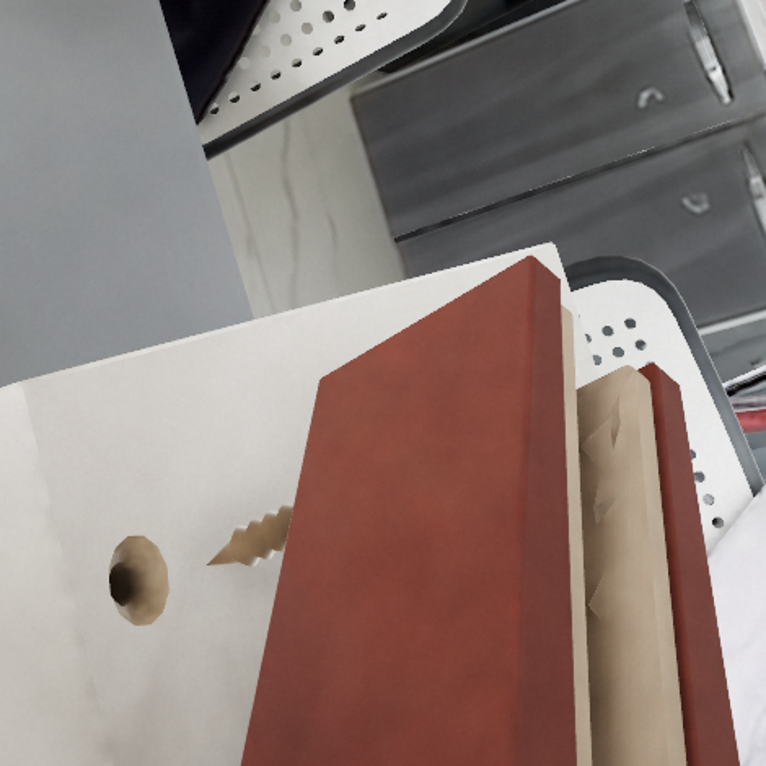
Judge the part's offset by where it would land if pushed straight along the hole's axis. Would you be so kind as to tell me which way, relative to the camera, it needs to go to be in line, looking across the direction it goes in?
Toward the camera
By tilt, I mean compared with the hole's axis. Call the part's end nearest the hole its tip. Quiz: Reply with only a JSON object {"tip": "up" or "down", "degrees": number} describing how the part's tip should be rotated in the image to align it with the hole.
{"tip": "up", "degrees": 10}
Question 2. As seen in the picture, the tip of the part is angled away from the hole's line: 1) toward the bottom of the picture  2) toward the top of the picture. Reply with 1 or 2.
1
